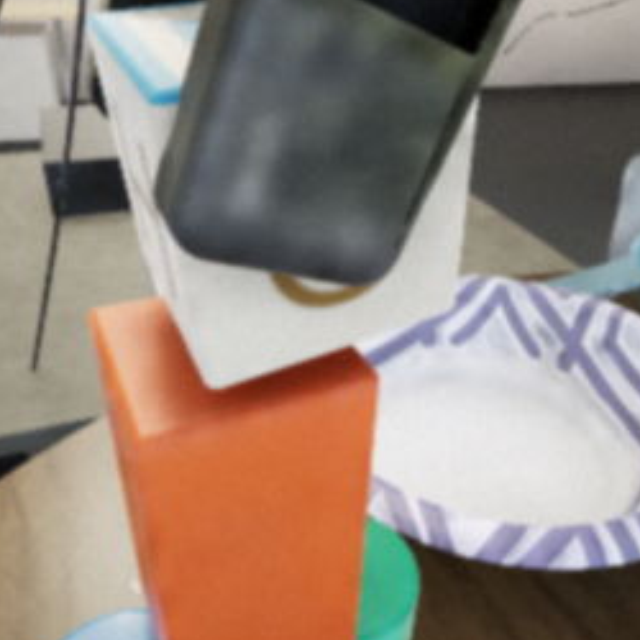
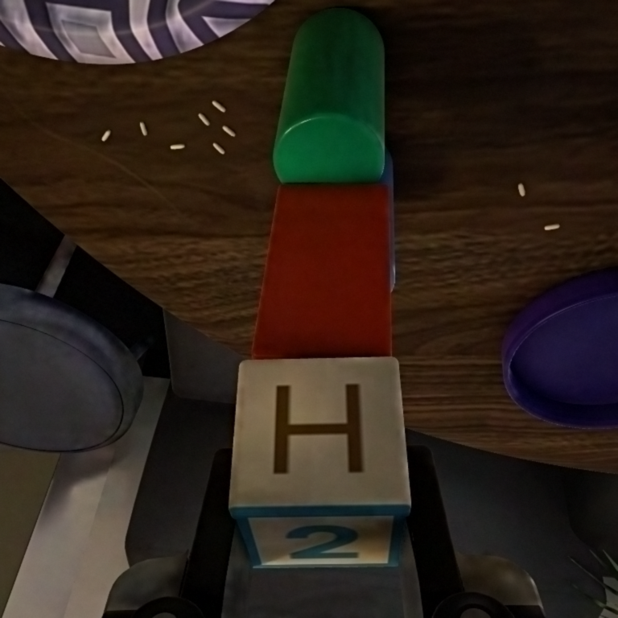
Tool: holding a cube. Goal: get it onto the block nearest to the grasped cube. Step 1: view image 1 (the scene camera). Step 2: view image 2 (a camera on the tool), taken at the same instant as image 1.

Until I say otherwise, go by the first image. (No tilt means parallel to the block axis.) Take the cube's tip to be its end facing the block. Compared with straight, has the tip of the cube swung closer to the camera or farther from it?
farther
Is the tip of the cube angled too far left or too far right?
Too far right
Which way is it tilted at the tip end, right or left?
right
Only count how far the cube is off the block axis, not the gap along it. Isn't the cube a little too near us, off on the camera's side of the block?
No
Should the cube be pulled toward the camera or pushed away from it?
pulled
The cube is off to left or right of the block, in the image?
Right
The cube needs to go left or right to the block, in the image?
Left
